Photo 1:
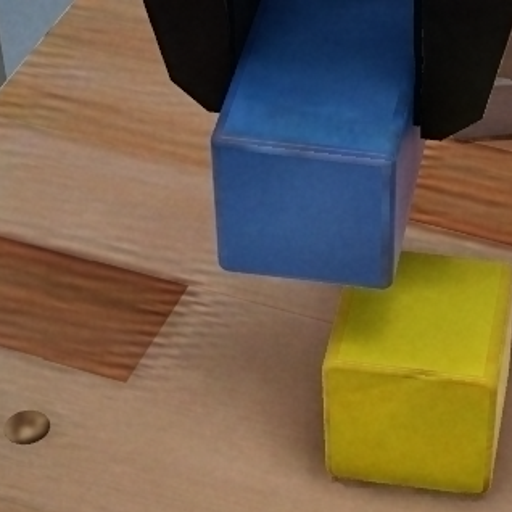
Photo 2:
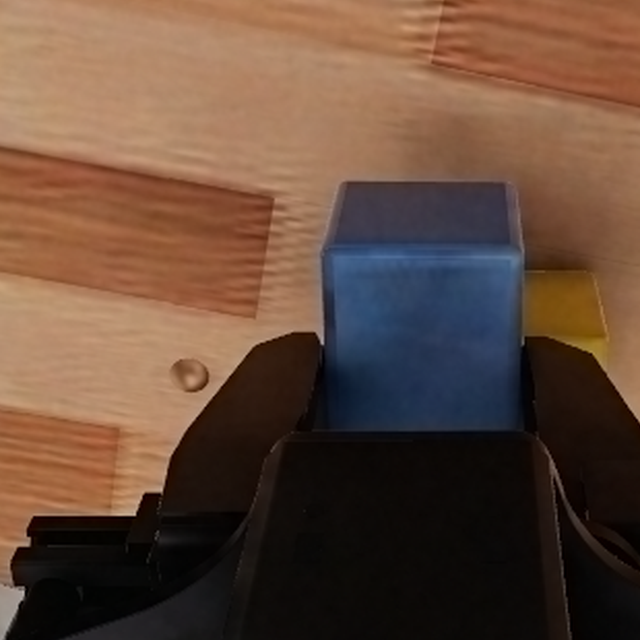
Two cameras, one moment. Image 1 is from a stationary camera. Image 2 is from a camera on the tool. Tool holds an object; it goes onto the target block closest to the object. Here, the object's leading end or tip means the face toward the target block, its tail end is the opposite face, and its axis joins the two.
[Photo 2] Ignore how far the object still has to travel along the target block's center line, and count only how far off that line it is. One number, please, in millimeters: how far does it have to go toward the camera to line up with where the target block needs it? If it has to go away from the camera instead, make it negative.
-21.1 mm

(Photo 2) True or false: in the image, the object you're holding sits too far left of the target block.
True

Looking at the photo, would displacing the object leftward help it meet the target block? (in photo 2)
No

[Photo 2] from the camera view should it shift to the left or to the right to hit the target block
to the right
